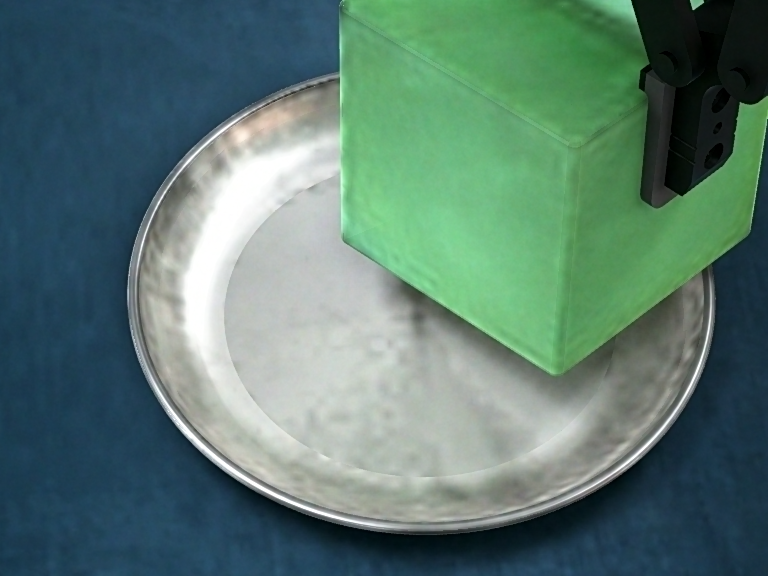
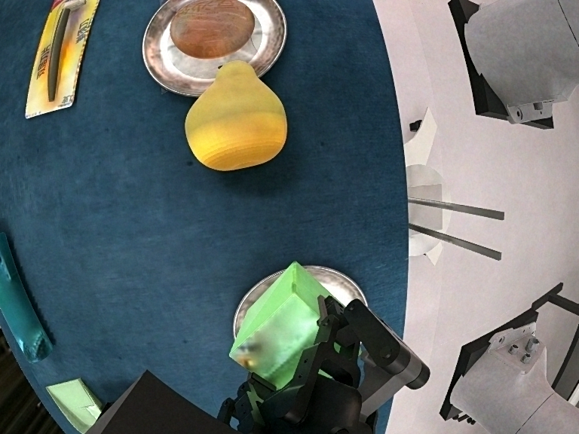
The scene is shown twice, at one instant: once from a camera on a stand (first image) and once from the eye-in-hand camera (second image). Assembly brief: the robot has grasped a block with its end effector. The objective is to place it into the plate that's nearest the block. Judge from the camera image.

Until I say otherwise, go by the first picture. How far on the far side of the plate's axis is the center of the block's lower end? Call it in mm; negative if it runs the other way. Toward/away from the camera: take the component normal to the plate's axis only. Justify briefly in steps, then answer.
The first picture: leading end at (545, 238), plate at (421, 280)
The second picture: leading end at (297, 309), plate at (304, 331)
Let g be the gap along the axis, d the offset away from the first picture's camera, and s the offset to the right in the first picture
s ≈ 28.5 mm
In the first picture it looks 11.0 mm out along the axis: 0.6 g + 0.8 d - 0.03 s = 11.0
In the second picture it looks -20.6 mm out along the axis: 0.57 g - 0.27 d - 0.77 s = -20.6
Solving: g = 6.9 mm, d = 9.6 mm
=> +9.6

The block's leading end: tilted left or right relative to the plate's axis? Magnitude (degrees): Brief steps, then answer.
Leading end at (545, 238)
50 mm back along its center line: (557, 76)
If it were straight, that would be at (559, 98)
The difference has a component of 2.4 px left
At about 4.53 px/mm, that's 2.4 / 4.53 = 0.5 mm
Its rear end leans asin(0.5 / 50) = 1° that way, so its leading end points right
=> 1° right

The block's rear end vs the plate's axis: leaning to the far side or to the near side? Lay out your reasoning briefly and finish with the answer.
Leading end at (545, 238)
50 mm back along its center line: (557, 76)
If it were straight, that would be at (559, 98)
The difference has a component of 23.6 px to the far side
At about 3.39 px/mm, that's 23.6 / 3.39 = 7.0 mm
Its rear end leans asin(7.0 / 50) = 8° that way, so its leading end points to the near side
=> Far side

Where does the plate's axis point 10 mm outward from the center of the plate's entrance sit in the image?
(422, 254)

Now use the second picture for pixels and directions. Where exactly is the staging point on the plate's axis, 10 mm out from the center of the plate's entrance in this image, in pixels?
(305, 336)

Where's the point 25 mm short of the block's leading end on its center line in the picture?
(297, 324)

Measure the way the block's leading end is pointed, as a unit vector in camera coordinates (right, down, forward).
[0.01, -0.15, 0.99]

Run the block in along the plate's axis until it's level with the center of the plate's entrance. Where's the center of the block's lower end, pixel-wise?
(296, 306)

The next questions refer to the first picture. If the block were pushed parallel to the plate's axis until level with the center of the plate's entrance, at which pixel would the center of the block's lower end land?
(544, 256)
